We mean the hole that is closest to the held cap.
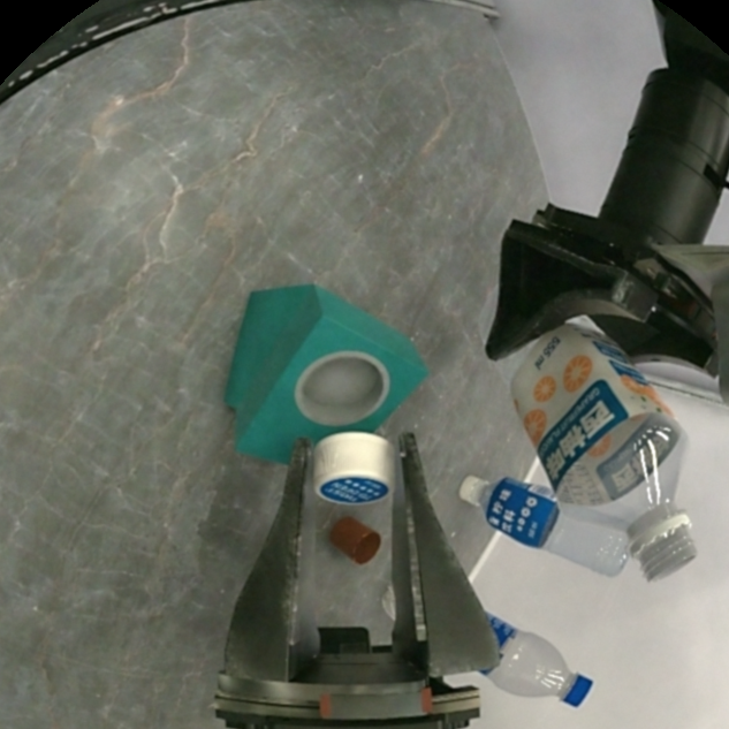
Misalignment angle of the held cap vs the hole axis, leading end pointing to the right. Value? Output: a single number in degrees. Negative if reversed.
+14
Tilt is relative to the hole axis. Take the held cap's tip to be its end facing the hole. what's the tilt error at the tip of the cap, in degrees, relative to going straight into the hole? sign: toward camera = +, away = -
+9°
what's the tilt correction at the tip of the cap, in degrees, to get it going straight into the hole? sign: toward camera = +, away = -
-9°
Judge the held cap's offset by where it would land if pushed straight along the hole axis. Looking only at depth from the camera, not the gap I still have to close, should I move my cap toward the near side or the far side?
Toward the near side.
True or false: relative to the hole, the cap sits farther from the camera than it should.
True
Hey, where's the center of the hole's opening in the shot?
(343, 391)
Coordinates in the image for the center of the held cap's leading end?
(354, 453)
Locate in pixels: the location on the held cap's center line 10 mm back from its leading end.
(354, 477)
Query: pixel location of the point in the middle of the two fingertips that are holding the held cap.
(353, 453)
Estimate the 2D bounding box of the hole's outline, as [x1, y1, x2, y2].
[301, 356, 383, 421]
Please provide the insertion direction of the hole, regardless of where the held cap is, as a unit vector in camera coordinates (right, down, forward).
[-0.25, -0.71, 0.66]
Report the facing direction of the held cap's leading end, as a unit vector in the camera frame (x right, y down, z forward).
[-0.03, -0.84, 0.54]
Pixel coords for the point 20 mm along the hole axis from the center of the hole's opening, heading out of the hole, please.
(353, 426)
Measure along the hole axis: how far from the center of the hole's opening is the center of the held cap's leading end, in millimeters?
23 mm
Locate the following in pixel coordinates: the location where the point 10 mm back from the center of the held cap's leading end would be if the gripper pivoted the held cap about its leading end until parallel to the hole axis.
(360, 474)
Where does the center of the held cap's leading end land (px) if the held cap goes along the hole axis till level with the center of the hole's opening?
(343, 412)
